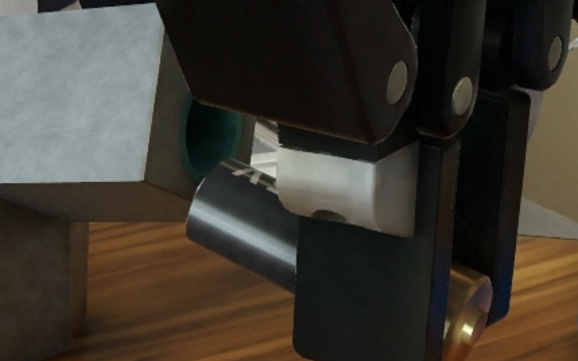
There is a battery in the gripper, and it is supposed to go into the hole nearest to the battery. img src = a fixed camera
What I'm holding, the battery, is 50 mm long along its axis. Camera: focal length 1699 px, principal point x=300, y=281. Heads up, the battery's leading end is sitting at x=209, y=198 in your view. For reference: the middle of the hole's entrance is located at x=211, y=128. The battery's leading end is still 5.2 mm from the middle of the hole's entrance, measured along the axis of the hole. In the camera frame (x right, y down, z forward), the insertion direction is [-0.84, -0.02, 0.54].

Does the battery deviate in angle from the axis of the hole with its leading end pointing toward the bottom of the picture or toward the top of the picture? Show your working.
Leading end at x=209, y=198
30 mm back along its center line: x=368, y=274
If it were straight, that would be at x=372, y=196
The difference has a component of 78.6 px toward the bottom of the picture
At about 6.61 px/mm, that's 78.6 / 6.61 = 11.9 mm
Its tail end leans asin(11.9 / 30) = 23° that way, so its leading end points toward the top of the picture
=> up

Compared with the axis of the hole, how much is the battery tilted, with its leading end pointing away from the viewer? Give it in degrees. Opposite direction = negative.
-6

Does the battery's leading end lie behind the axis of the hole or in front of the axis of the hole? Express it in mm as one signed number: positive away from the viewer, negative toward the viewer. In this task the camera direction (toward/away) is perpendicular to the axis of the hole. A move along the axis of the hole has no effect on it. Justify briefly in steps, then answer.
Leading end at x=209, y=198, hole at x=211, y=128
Gap along the axis ≈ 5.2 mm
Pushed straight in, it lands at x=183, y=198
Its miss has a component of 29.9 px toward the viewer
Scale that way ≈ 3.62 px/mm
Offset = 29.9 / 3.62 = 8.3 mm
=> -8.3
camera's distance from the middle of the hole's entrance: 28.1 cm
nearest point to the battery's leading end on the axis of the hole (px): x=237, y=127
